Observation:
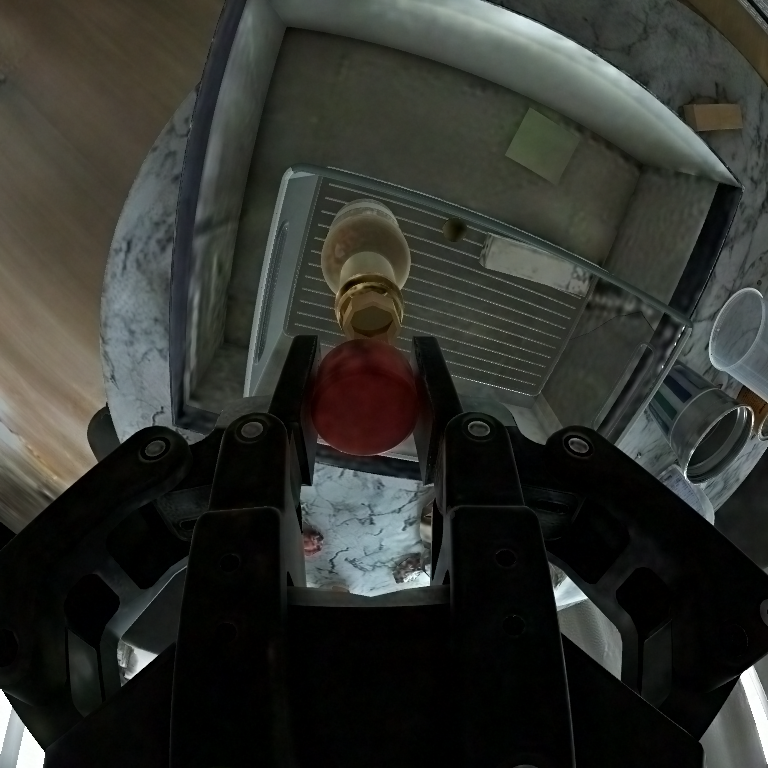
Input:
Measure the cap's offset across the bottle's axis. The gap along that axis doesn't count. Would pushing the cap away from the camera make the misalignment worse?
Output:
No
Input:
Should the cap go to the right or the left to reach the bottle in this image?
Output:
The right
